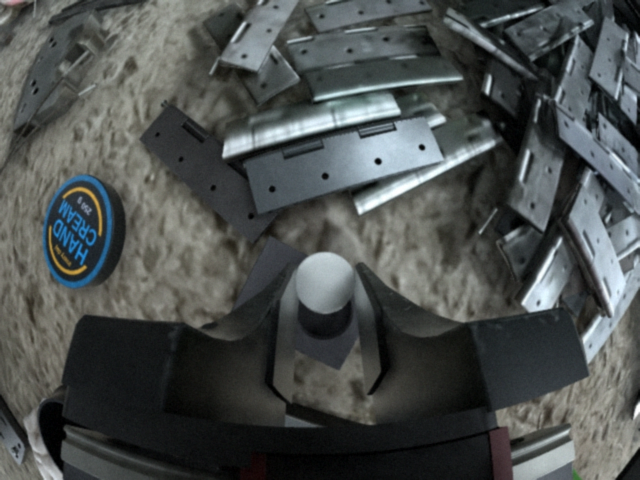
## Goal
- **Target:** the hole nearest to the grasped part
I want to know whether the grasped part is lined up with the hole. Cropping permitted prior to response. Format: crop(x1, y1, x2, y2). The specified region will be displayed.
crop(230, 190, 420, 380)
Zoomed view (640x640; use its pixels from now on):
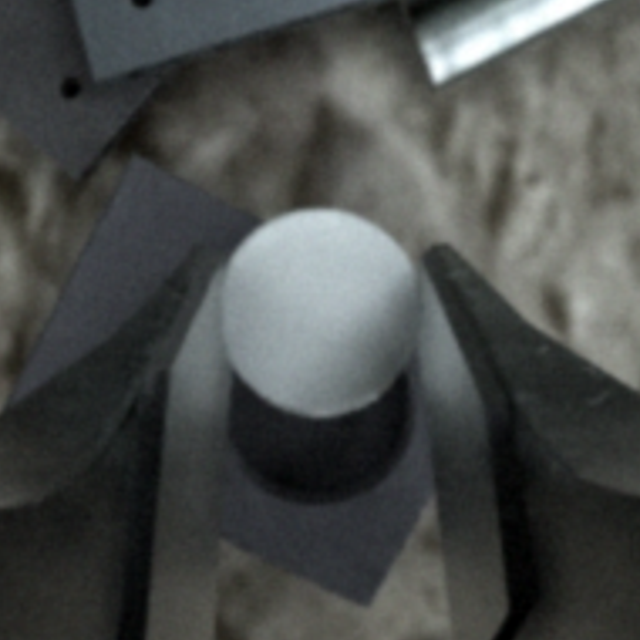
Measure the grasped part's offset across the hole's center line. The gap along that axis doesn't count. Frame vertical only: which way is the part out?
Toward the top
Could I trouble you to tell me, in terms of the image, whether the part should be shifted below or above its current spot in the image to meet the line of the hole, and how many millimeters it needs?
Below, 15 mm
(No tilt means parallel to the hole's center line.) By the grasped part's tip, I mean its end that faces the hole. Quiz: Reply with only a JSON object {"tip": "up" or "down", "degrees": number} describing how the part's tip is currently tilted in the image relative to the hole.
{"tip": "down", "degrees": 12}
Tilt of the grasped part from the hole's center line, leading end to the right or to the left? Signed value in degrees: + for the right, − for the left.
2
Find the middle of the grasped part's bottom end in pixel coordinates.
[320, 322]
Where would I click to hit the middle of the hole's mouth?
[316, 409]
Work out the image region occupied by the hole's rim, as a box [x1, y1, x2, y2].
[217, 311, 415, 504]
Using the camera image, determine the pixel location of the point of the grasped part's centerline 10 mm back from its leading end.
[319, 313]
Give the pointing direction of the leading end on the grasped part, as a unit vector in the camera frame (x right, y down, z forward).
[0.03, 0.30, 0.95]
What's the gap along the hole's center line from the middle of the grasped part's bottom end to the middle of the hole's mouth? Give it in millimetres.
Unclear when looking along the axis: probably 0 to 14 mm. A side view would settle it.
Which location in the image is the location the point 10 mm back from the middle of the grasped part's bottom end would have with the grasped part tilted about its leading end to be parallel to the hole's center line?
[322, 326]
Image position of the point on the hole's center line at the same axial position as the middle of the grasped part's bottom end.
[317, 414]
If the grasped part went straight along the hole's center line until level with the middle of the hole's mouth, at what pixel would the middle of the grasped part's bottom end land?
[319, 320]
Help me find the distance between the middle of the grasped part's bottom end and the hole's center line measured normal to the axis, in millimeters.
15
